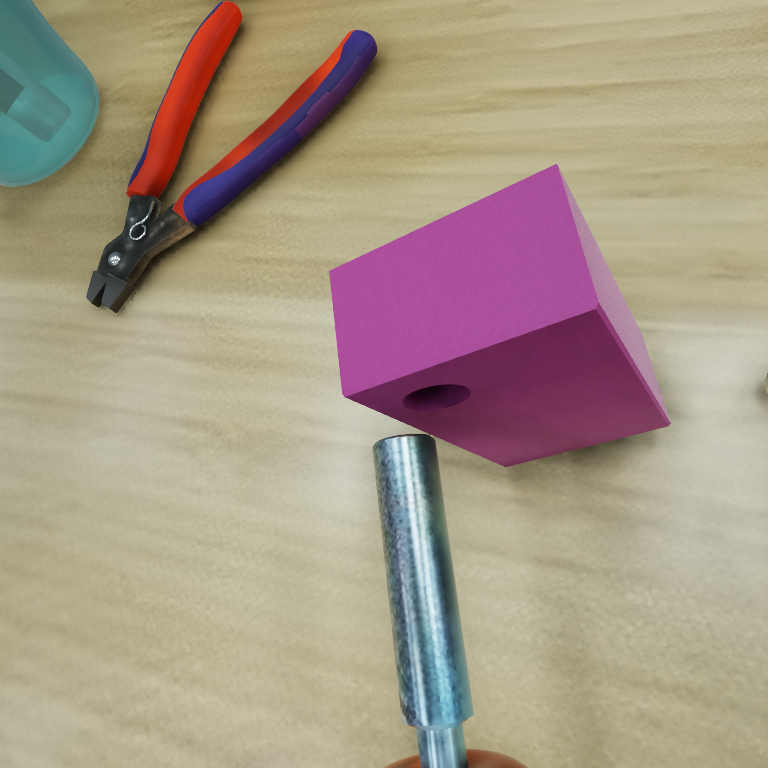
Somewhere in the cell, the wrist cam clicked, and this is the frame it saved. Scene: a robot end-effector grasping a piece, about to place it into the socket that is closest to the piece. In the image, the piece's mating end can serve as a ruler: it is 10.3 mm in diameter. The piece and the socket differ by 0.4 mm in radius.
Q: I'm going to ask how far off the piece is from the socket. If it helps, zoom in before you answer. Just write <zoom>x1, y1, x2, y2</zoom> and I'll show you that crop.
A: <zoom>210, 360, 540, 690</zoom>
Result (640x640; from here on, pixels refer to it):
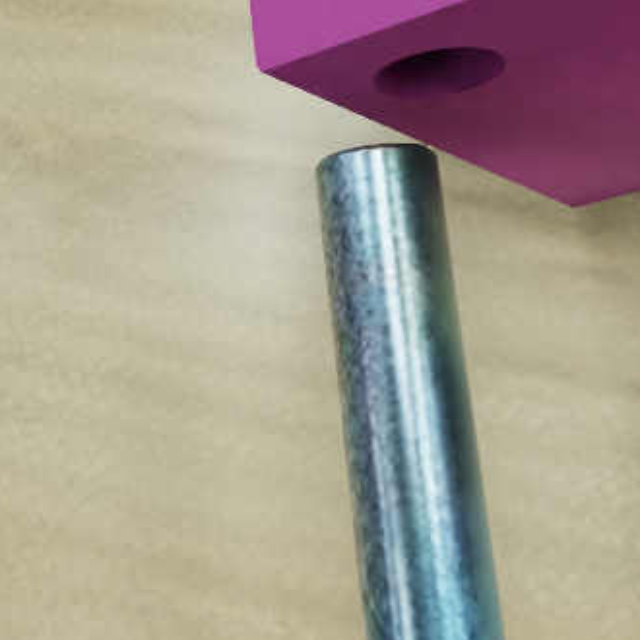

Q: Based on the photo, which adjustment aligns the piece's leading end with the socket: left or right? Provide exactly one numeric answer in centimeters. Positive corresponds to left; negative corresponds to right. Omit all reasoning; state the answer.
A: -0.63

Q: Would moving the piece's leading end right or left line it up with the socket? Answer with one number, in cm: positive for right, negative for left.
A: 0.63

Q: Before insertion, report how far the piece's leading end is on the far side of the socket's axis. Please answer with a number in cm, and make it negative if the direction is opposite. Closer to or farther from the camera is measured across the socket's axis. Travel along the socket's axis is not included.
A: 0.33

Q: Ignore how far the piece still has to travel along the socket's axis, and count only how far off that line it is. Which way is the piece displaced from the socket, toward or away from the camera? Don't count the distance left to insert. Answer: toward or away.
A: away

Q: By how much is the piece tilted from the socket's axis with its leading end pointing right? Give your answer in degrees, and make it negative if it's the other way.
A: 1

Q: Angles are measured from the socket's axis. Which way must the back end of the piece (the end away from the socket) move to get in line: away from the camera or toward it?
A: Toward it

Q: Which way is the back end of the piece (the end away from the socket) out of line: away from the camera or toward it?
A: Away from the camera
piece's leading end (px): [374, 157]
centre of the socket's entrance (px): [439, 74]
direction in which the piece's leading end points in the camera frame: [-0.11, -0.94, 0.31]
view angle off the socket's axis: 70 deg
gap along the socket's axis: 0.53 cm
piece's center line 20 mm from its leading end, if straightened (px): [410, 404]
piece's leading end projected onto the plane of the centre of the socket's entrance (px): [366, 98]
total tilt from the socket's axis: 4 deg
